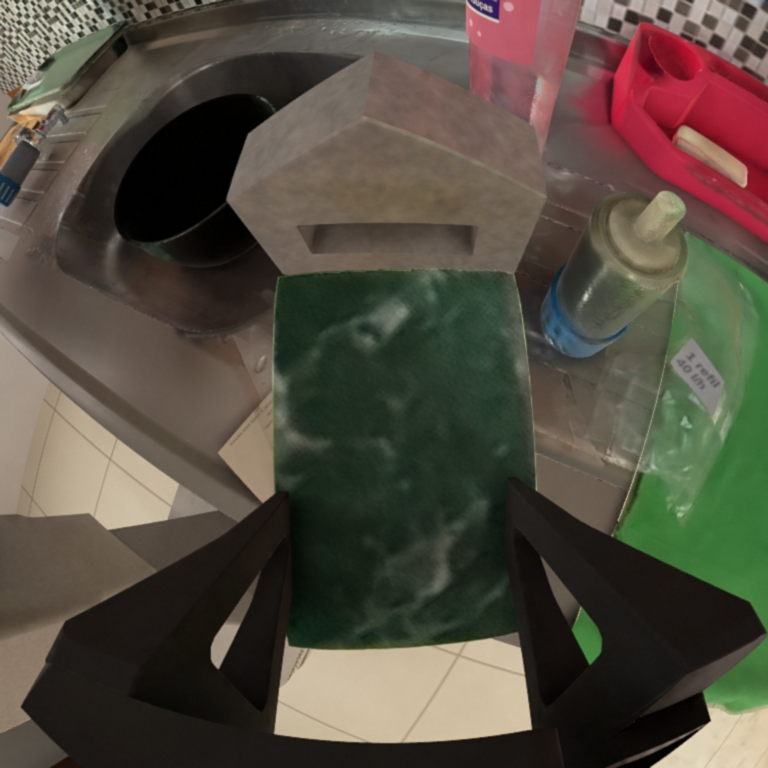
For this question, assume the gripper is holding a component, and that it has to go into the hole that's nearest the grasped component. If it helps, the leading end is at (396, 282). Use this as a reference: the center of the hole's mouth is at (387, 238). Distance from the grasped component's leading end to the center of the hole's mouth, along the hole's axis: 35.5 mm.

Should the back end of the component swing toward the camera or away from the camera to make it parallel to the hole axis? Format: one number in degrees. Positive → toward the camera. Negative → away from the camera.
1
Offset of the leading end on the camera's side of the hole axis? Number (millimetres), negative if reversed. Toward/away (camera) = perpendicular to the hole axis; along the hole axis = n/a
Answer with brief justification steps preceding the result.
Leading end at (396, 282), hole at (387, 238)
Gap along the axis ≈ 35.5 mm
Pushed straight in, it lands at (401, 197)
Its miss has a component of 42.3 px toward the camera
Scale that way ≈ 1.37 px/mm
Offset = 42.3 / 1.37 = 30.9 mm
Final answer: 30.9
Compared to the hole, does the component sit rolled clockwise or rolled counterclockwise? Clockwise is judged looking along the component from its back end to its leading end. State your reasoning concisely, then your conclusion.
Across its leading end, its midline runs from (285, 287) to (503, 283)
Matched to the hole, that would run from (289, 292) to (506, 277)
So it's rolled about 7° clockwise
Final answer: Clockwise
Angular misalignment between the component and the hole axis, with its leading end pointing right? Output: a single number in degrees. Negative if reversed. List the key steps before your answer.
Leading end at (396, 282)
50 mm back along its center line: (403, 437)
If it were straight, that would be at (385, 436)
The difference has a component of 17.4 px right
At about 3.31 px/mm, that's 17.4 / 3.31 = 5.3 mm
Its back end leans asin(5.3 / 50) = 6° that way, so its leading end points left
Final answer: -6
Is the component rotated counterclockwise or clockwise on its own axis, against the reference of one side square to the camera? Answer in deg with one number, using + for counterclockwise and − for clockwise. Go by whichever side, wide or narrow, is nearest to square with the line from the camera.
-4
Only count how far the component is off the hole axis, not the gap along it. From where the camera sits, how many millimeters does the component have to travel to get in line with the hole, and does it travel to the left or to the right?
4.3 mm, to the left
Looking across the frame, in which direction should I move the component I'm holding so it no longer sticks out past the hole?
To the left.
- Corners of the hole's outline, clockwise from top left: (295, 225), (478, 225), (472, 255), (311, 253)
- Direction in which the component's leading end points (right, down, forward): [-0.04, -0.99, 0.16]
